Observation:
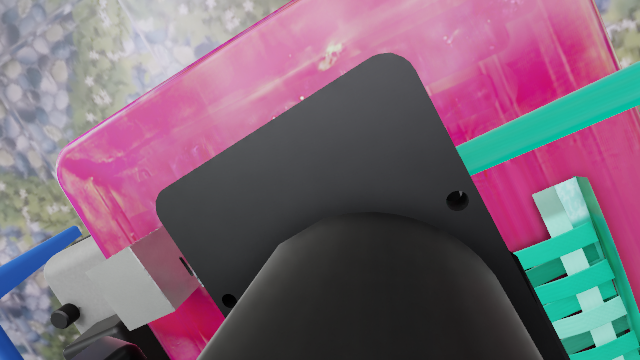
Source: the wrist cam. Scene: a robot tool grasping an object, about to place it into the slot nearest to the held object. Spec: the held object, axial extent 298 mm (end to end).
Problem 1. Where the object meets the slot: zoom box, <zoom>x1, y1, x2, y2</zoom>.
<zoom>140, 230, 240, 330</zoom>
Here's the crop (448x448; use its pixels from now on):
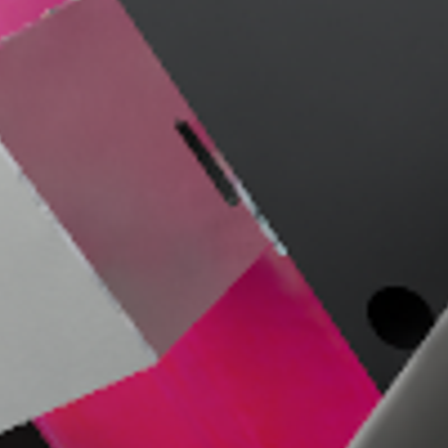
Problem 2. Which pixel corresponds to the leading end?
(253, 215)
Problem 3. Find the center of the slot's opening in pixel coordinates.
(206, 162)
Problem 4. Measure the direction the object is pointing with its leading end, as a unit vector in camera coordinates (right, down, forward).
[-0.81, 0.41, 0.42]
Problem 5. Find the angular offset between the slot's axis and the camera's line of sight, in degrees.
43°
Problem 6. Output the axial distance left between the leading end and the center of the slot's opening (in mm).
7.0 mm
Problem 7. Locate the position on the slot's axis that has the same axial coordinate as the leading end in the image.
(235, 147)
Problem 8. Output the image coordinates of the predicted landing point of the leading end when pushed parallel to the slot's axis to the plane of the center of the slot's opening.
(223, 229)
